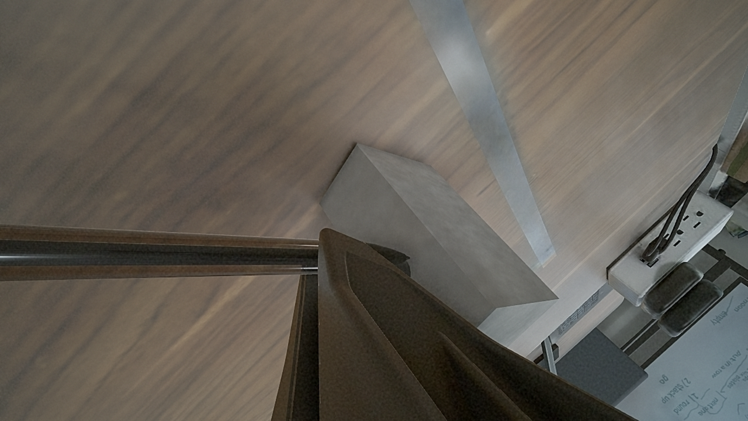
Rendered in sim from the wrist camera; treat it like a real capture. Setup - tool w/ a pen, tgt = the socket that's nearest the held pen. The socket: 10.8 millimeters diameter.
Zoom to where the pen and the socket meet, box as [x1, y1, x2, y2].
[360, 200, 470, 310]
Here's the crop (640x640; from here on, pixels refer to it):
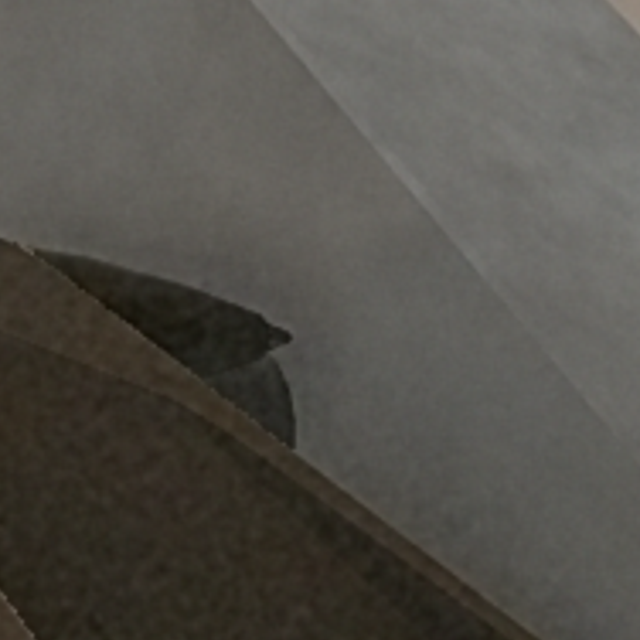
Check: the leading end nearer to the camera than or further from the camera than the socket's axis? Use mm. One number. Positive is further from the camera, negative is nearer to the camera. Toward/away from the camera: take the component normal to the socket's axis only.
-5.5
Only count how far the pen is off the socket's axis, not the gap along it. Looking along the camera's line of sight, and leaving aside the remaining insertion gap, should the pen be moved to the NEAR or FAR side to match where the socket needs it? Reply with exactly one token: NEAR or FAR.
FAR
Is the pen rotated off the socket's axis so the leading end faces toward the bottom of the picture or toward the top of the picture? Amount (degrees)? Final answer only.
up, 1 degree
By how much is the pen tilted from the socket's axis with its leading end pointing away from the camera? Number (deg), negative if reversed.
-1
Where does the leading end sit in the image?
(287, 337)
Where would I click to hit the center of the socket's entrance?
(213, 427)
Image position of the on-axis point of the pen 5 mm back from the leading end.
(222, 336)
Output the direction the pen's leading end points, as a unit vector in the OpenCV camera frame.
[0.70, 0.09, 0.71]
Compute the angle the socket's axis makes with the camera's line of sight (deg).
40 degrees
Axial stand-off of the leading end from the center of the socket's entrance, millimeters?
0.8 mm
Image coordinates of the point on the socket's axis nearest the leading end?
(204, 427)
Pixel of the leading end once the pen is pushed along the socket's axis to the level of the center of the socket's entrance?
(296, 337)
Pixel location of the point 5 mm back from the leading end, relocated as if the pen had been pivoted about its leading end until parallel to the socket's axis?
(224, 335)
